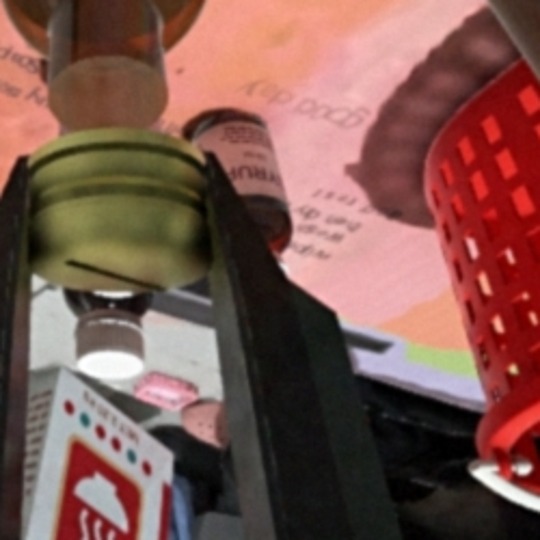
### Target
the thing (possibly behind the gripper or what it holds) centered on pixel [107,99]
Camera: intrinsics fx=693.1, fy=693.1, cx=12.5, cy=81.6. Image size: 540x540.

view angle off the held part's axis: 66°
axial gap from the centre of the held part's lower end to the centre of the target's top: 14.0 mm
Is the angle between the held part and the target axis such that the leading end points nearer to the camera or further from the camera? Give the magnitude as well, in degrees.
nearer, 14°
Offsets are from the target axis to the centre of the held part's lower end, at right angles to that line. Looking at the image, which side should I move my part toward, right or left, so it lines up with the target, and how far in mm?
Left, 0.8 mm
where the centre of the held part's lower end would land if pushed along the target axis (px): (112, 105)
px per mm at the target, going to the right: 5.5
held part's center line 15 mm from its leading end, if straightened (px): (118, 240)
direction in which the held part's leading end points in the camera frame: [0.04, -0.86, 0.51]
